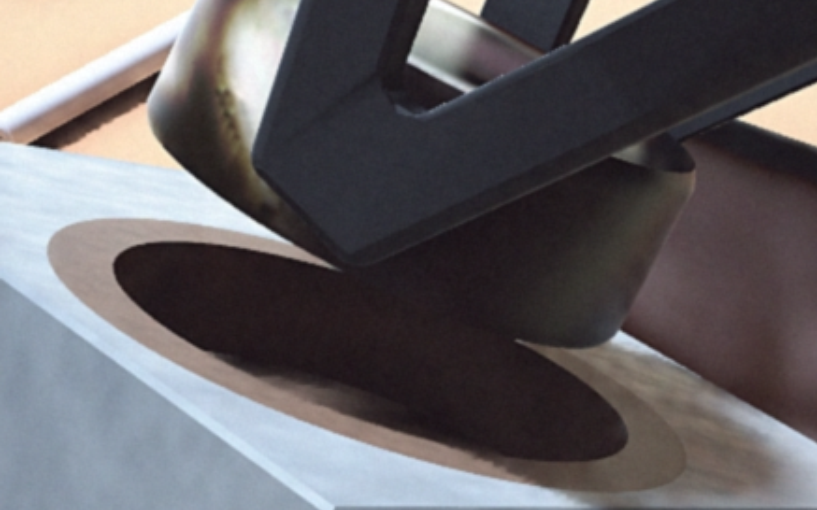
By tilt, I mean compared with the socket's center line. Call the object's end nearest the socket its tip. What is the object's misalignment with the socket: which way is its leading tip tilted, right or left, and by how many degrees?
Left, 7 degrees
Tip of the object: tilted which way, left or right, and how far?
7° to the left
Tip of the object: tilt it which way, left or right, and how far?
7° to the right
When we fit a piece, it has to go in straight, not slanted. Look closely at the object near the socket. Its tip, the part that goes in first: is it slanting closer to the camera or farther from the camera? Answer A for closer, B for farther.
B
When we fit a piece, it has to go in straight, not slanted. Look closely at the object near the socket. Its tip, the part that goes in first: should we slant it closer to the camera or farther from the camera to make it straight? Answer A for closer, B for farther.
A
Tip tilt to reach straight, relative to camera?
2° toward the camera.
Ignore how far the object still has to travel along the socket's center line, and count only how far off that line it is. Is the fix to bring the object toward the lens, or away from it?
Toward the lens, 6.8 mm.
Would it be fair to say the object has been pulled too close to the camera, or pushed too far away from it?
pushed
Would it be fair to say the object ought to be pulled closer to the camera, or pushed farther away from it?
pulled
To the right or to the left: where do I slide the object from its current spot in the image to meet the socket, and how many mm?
To the right, 3.7 mm
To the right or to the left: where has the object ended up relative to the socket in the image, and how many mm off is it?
To the left, 3.7 mm
